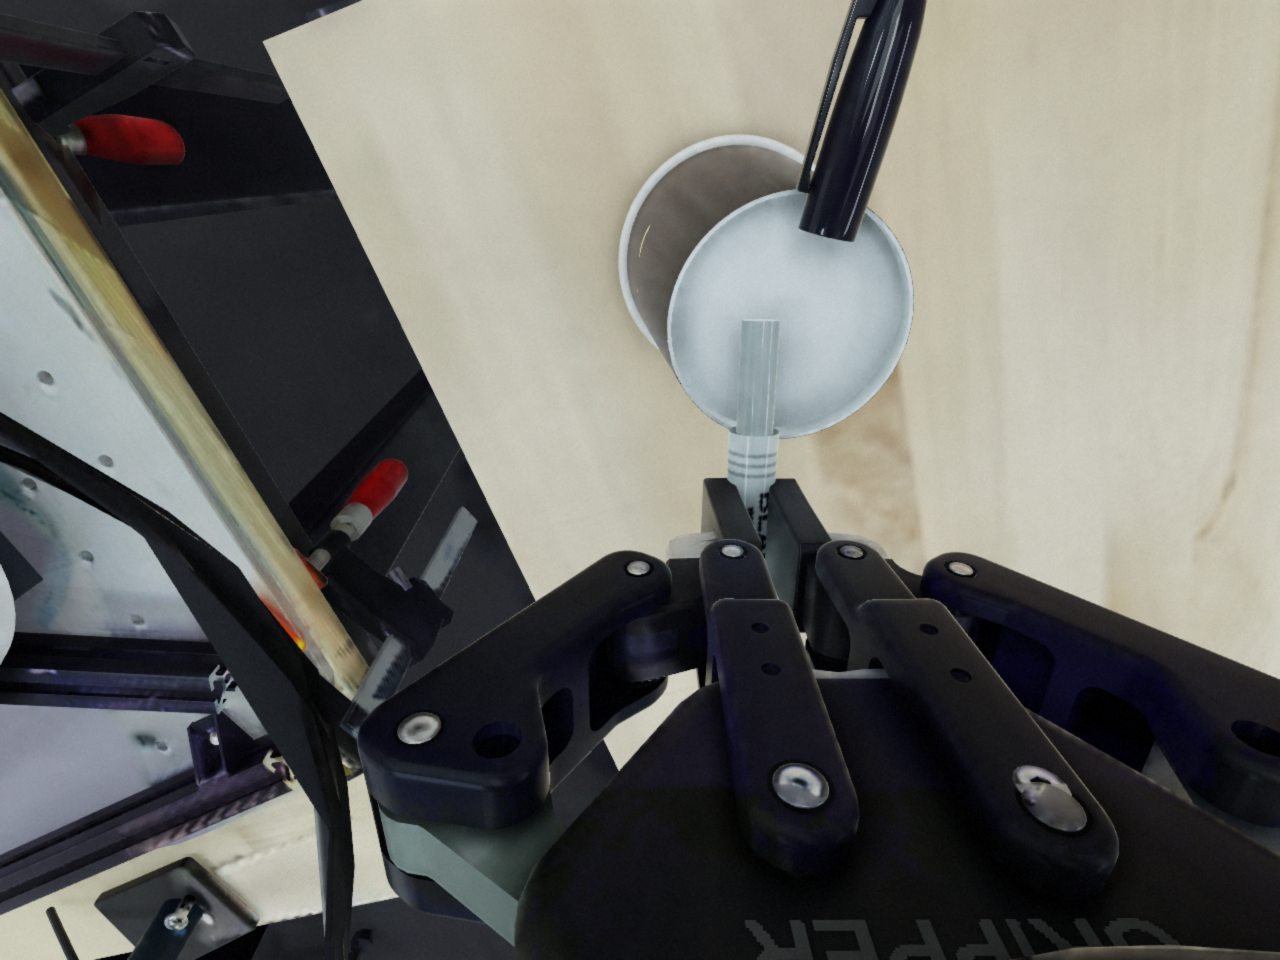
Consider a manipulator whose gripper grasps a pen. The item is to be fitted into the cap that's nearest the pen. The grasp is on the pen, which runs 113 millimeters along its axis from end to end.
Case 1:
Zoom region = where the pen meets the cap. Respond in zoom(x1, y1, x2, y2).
zoom(630, 140, 930, 440)
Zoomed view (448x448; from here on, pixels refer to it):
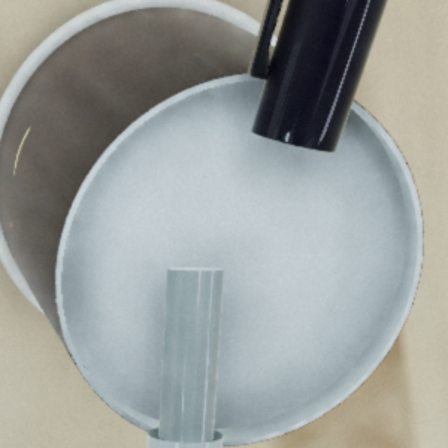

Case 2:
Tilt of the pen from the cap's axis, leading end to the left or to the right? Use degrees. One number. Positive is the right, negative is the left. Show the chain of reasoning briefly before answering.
Leading end at [195, 268]
20 mm back along its center line: [187, 395]
If it were straight, that would be at [160, 387]
The difference has a component of 28.7 px to the right
At about 6.12 px/mm, that's 28.7 / 6.12 = 4.7 mm
Its tail end leans asin(4.7 / 20) = 14° that way, so its leading end points to the left
=> -14

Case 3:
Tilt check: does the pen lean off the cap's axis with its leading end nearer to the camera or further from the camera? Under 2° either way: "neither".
further

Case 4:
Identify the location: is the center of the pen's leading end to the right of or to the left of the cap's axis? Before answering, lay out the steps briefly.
Leading end at [195, 268], cap at [292, 142]
Gap along the axis ≈ 20.8 mm
Pushed straight in, it lands at [236, 130]
Its miss has a component of 57.6 px to the left
Scale that way ≈ 6.85 px/mm
Offset = 57.6 / 6.85 = 8.4 mm
=> left

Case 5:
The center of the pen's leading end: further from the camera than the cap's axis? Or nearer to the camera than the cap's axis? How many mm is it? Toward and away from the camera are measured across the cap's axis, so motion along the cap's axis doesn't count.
Hard to tell from this view: probably between 16.0 mm nearer and 1.0 mm nearer. A closer look or another angle would help.

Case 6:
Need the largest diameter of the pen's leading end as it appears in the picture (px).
58 px

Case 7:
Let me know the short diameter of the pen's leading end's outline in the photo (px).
3 px

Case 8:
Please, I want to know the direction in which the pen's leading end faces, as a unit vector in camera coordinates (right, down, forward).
[0.00, -0.95, -0.30]

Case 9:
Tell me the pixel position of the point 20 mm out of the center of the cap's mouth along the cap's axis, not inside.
[250, 274]

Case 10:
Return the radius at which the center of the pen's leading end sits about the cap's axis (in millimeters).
8.8 mm
